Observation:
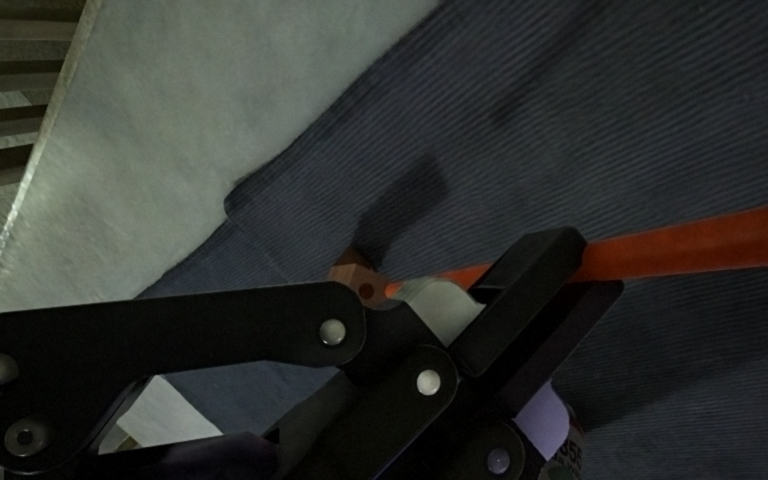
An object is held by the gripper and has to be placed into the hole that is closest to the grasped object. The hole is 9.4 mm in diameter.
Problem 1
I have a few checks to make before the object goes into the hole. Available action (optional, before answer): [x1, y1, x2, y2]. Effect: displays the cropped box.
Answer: [320, 250, 420, 350]
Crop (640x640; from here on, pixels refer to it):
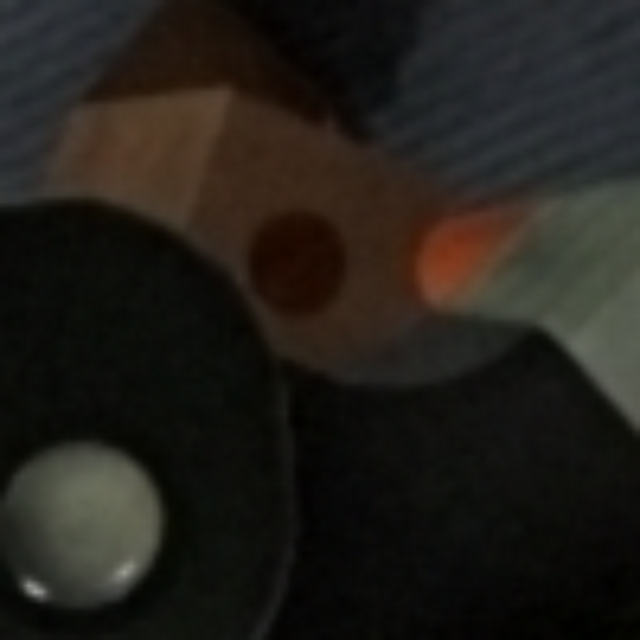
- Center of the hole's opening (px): x=297, y=263
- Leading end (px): x=466, y=268
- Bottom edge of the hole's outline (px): x=296, y=318
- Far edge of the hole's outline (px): x=346, y=264
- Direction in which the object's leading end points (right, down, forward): [-0.30, 0.16, 0.94]
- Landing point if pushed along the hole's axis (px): x=297, y=266

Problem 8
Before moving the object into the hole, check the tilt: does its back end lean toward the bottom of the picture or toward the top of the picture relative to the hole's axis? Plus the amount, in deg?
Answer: Hard to tell from this view: probably between 21 degrees up and 17 degrees down. I'd look again from closer, or from another side.

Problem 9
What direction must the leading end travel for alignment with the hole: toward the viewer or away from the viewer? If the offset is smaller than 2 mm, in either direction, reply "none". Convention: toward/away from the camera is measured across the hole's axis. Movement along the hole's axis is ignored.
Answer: none

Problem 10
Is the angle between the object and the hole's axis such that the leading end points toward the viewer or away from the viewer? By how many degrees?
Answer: Can't tell exactly from this view: probably between 1 degree away and 39 degrees away. A closer look or another angle would help.
